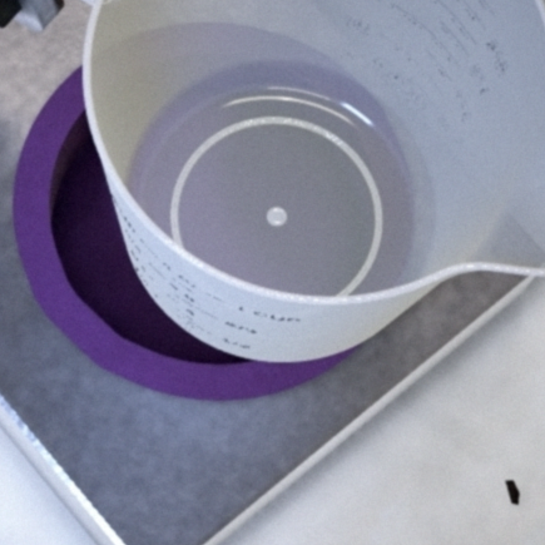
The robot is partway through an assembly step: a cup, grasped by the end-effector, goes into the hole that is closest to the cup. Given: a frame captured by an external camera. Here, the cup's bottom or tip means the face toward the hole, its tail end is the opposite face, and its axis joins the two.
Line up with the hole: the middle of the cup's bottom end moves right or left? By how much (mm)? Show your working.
Bottom at (276, 217), hole at (214, 204)
Gap along the axis ≈ 5.7 mm
Pushed straight in, it lands at (273, 226)
Its miss has a component of 63.0 px right
Scale that way ≈ 4.49 px/mm
Offset = 63.0 / 4.49 = 14.0 mm
=> left, 14.0 mm

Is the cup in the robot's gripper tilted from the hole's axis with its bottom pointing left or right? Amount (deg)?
0°

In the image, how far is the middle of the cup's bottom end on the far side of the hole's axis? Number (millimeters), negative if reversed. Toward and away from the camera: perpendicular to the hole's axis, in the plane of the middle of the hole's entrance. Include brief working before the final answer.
Bottom at (276, 217), hole at (214, 204)
Gap along the axis ≈ 5.7 mm
Pushed straight in, it lands at (273, 226)
Its miss has a component of 5.9 px toward the camera
Scale that way ≈ 4.2 px/mm
Offset = 5.9 / 4.2 = 1.4 mm
=> -1.4

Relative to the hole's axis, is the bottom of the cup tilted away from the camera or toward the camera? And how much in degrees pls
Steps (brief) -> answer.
If it were straight, the cup would be seen about 21° from end-on
It's seen about 18° from end-on
Its tail end leans 21 - 18 = 3° toward the camera, so its bottom points away from the camera
=> away, 3°

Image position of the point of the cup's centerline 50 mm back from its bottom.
(300, 140)

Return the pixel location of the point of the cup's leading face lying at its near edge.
(239, 350)

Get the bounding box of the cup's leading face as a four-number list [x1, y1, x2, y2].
[135, 85, 417, 355]

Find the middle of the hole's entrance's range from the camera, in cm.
38.0 cm

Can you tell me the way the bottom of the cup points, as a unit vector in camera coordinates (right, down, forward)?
[-0.02, 0.23, 0.97]

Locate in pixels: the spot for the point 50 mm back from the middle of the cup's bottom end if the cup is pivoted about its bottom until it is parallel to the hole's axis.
(306, 127)

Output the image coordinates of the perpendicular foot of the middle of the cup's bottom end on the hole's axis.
(216, 194)

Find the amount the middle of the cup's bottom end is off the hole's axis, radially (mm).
14.1 mm
